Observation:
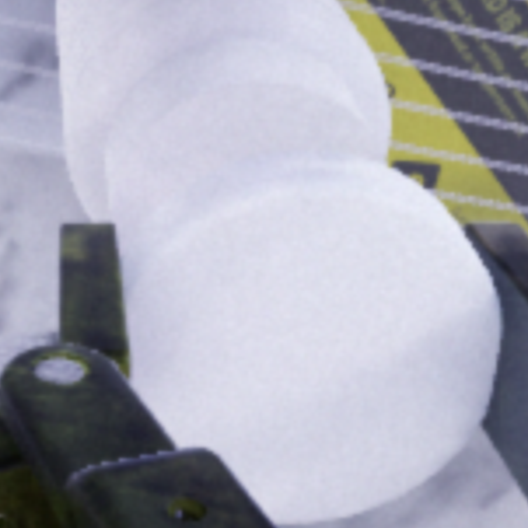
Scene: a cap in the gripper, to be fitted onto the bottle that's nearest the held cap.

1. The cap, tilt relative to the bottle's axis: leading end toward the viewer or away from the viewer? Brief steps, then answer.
Leading end at x=290, y=319
10 mm back along its center line: x=305, y=363
If it were straight, that would be at x=306, y=365
The difference has a component of 3.0 px toward the viewer
At about 6.87 px/mm, that's 3.0 / 6.87 = 0.4 mm
Its rear end leans asin(0.4 / 10) = 2° that way, so its leading end points away from the viewer
Answer: Away
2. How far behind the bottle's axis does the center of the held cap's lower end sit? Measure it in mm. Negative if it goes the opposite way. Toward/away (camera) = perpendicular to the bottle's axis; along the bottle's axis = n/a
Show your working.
Leading end at x=290, y=319, bottle at x=251, y=211
Gap along the axis ≈ 29.6 mm
Pushed straight on, it lands at x=252, y=208
Its miss has a component of 2.3 px toward the viewer
Scale that way ≈ 5.98 px/mm
Offset = 2.3 / 5.98 = 0.4 mm
Answer: -0.4
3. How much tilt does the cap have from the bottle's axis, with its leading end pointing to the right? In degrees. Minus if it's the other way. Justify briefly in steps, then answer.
Leading end at x=290, y=319
10 mm back along its center line: x=305, y=363
If it were straight, that would be at x=306, y=365
The difference has a component of 0.2 px to the left
At about 8.52 px/mm, that's 0.2 / 8.52 = 0.0 mm
Its rear end leans asin(0.0 / 10) = 0° that way
Answer: 0
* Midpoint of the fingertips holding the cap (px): x=280, y=287
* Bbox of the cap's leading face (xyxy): [104, 149, 477, 470]
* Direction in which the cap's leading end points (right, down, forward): [-0.02, -0.43, 0.90]
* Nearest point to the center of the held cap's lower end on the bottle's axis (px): x=289, y=322
